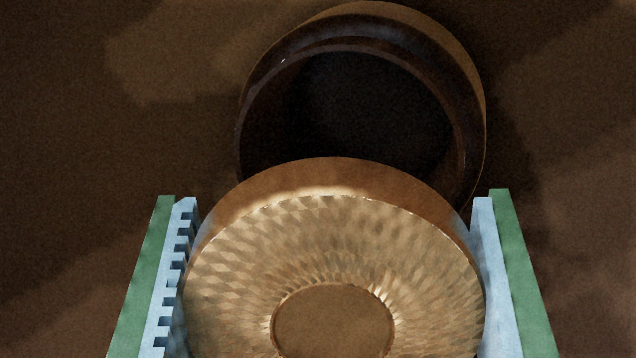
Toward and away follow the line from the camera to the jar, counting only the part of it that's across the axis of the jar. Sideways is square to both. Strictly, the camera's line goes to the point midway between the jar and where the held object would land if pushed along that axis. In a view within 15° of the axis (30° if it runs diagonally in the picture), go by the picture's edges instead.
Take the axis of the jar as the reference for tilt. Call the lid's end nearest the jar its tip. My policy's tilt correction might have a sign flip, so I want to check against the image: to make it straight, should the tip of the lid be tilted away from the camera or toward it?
The tip should be tilted away from the camera.
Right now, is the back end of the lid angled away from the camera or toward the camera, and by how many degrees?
Away from the camera, 6.4 degrees
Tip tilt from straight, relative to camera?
6.4° toward the camera.
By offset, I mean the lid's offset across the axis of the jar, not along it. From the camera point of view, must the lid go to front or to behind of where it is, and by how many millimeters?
To front, 18.2 mm
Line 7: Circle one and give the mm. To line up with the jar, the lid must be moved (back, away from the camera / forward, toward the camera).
Forward, toward the camera, 18.2 mm
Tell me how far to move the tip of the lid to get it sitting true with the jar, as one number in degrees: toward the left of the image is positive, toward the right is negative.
-13.1°
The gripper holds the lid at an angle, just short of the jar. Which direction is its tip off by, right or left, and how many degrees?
Left, 13.1 degrees
